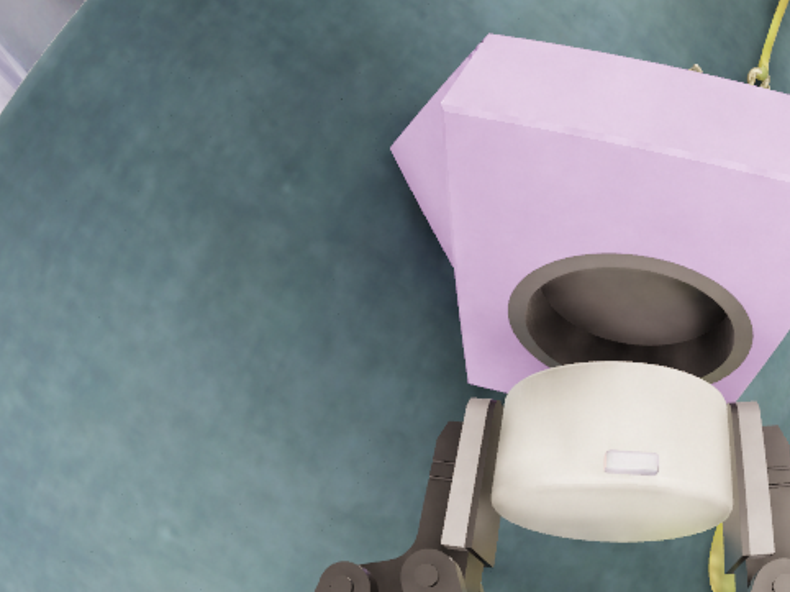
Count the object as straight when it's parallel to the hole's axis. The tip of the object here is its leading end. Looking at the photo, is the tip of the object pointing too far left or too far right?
It's pointing too far left.
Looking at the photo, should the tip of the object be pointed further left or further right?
It should be pointed further right.
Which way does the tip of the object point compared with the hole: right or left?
Left
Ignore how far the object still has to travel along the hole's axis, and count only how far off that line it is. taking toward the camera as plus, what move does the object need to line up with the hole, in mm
-4 mm
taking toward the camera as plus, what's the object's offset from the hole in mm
+4 mm
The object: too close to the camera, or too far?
Too close
